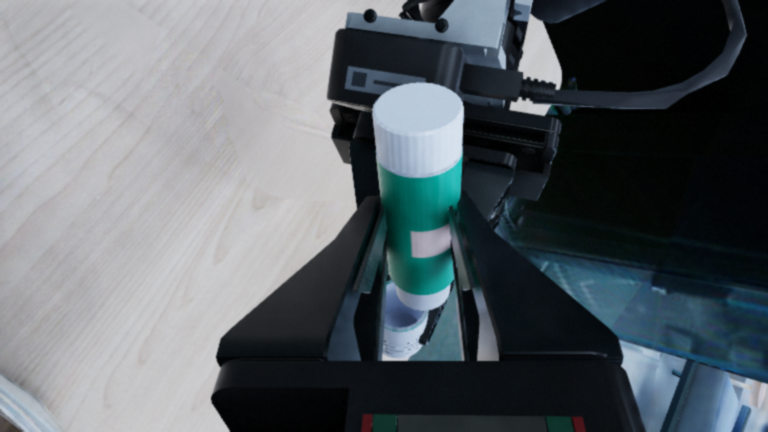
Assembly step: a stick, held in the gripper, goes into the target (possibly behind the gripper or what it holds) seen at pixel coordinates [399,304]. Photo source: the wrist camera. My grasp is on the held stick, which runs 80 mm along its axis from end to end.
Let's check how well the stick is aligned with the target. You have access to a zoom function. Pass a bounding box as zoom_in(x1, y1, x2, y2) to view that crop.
zoom_in(280, 112, 600, 432)
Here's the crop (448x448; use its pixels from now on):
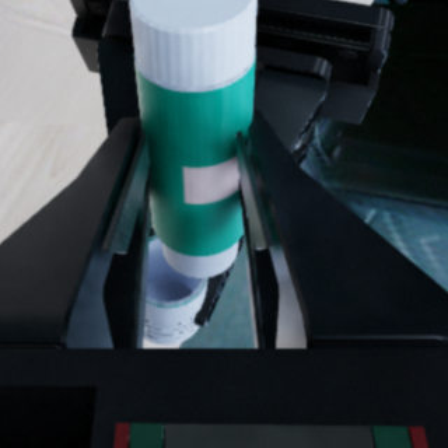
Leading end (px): (200, 246)
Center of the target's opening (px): (167, 269)
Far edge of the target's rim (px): (169, 237)
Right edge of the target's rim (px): (202, 271)
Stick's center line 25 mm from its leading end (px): (198, 185)
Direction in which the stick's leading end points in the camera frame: [0.07, 0.69, 0.72]
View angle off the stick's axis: 35°
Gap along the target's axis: 25.7 mm
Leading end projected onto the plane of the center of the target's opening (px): (195, 289)

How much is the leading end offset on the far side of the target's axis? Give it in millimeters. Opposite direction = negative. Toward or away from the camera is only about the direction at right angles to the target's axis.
-6.0

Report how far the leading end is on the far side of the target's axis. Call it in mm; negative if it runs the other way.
-6.0

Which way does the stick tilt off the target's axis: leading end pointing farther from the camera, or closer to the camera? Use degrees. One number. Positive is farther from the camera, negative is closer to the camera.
-6

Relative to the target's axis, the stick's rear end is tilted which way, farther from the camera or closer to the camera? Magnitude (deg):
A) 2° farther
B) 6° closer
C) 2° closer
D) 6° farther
D
